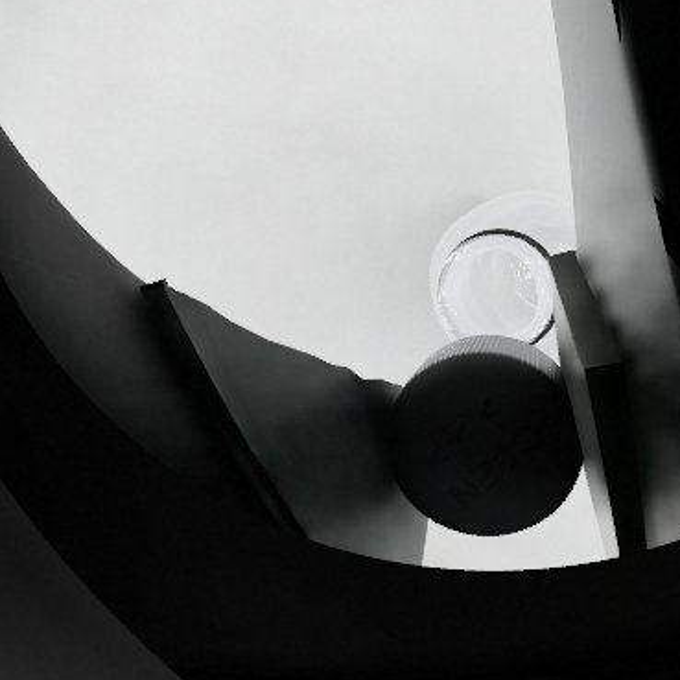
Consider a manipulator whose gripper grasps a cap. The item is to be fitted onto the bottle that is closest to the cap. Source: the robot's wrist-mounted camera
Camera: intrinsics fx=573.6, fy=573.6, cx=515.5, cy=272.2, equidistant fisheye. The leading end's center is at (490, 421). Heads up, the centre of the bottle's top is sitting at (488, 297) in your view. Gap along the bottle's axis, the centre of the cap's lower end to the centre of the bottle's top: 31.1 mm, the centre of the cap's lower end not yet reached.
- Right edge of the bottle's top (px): (545, 298)
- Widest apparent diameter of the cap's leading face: 178 px
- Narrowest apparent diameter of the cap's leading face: 165 px
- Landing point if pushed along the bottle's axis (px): (516, 381)
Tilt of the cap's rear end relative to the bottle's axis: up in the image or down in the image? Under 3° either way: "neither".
neither
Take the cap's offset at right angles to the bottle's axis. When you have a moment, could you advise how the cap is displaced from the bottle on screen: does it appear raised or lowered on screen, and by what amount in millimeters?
Lowered, 18.4 mm
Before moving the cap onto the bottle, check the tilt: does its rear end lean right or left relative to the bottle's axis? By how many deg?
6° right
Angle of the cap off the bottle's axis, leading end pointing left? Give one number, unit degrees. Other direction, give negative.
6
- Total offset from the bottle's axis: 19.4 mm
